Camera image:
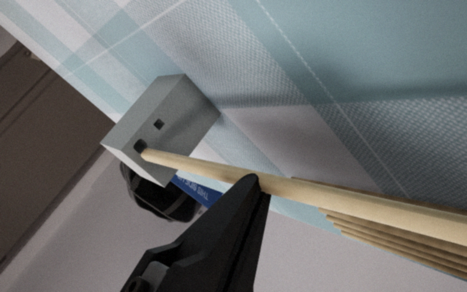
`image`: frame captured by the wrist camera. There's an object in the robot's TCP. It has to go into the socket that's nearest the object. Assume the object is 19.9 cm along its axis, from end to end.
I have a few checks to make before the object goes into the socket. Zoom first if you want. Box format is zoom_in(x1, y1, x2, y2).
zoom_in(100, 110, 200, 210)
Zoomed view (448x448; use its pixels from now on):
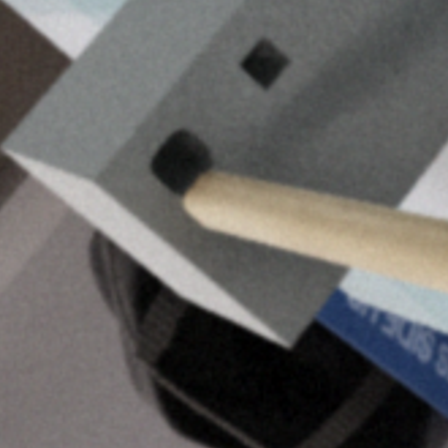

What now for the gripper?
Swing the object's tail end 2 deg farther from the camera, pivoting on its leading end. Shift the object 3 mm up in the image and 3 mm closer to the camera. Then slide it straight in.
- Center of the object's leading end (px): [209, 199]
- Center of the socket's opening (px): [183, 162]
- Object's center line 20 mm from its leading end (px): [278, 215]
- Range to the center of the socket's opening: 19.8 cm
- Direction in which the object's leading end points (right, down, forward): [-0.55, -0.07, 0.83]
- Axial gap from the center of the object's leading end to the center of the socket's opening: 2 mm
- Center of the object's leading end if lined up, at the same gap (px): [190, 165]
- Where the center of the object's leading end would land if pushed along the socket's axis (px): [201, 196]
